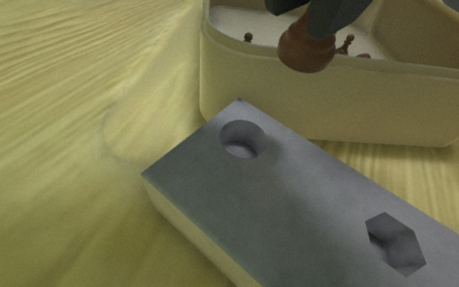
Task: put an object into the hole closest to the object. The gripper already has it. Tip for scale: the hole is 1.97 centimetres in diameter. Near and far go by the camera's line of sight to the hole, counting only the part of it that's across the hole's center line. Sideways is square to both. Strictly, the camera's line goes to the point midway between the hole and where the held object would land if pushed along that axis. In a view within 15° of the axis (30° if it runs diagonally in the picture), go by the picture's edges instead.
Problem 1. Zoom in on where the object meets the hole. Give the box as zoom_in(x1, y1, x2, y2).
zoom_in(200, 30, 380, 210)
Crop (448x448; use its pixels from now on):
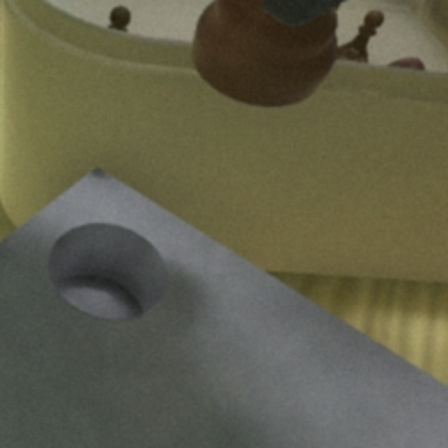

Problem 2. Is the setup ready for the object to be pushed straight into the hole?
Not yet. Tilt the object's back end 2 degrees to the right and 8 degrees further from the camera, pivoting on its bottom. Move the object 9 mm to the left and 8 mm nearer to the camera. Then guide it straight in.
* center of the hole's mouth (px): x=108, y=267
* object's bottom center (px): x=255, y=63
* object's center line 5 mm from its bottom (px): x=272, y=23
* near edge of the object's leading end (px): x=242, y=105
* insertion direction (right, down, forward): [-0.14, 0.60, 0.79]

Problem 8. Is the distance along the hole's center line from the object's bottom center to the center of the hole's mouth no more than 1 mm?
no
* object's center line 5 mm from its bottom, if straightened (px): x=274, y=20
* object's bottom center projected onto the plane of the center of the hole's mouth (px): x=170, y=254
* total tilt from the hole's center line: 8 degrees
